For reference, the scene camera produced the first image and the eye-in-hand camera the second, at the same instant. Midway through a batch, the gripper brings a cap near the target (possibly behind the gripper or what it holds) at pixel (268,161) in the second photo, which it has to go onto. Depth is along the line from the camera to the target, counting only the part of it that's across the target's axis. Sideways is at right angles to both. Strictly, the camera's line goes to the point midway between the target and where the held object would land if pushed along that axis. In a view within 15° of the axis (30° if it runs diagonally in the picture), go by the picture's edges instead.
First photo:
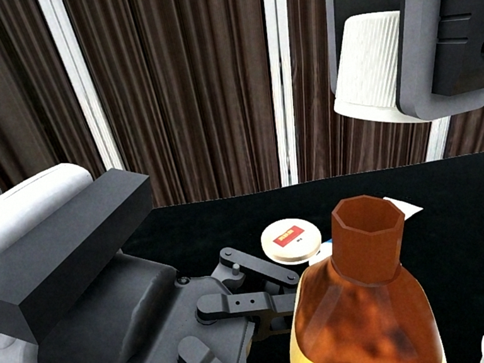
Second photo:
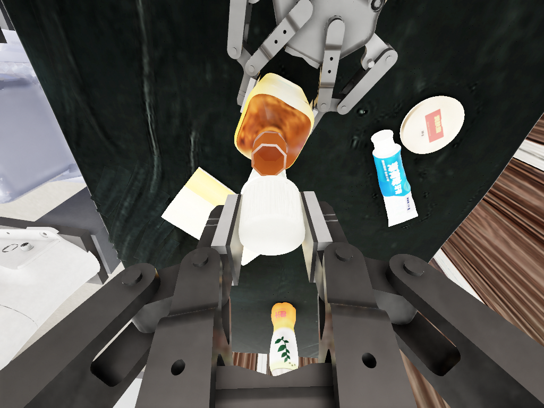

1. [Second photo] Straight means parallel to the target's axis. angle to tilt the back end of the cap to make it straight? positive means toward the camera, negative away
+9°

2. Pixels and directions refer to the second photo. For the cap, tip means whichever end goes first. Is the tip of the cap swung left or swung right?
It's swung left.

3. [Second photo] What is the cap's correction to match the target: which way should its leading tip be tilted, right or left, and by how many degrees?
Right, 4 degrees

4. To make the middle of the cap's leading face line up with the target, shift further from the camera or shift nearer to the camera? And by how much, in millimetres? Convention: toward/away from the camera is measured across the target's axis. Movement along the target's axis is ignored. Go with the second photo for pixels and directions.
Nearer, 5 mm

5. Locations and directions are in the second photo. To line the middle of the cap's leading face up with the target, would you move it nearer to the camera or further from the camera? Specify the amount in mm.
Nearer, 5 mm
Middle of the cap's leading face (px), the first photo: (384, 112)
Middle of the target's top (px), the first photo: (367, 213)
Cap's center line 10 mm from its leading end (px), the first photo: (390, 77)
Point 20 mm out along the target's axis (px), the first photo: (370, 161)
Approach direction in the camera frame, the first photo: [0.15, 0.87, 0.48]
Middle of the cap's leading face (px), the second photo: (271, 198)
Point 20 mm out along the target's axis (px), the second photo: (266, 175)
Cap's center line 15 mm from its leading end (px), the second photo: (271, 220)
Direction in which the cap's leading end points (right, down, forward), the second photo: [-0.02, -0.70, 0.71]
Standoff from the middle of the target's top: 34 mm
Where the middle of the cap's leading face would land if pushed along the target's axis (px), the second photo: (273, 169)
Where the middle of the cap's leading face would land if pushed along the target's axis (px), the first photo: (376, 205)

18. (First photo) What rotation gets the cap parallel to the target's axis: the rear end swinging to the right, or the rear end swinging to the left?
Left

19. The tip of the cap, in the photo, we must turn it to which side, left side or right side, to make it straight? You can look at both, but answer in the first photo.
right
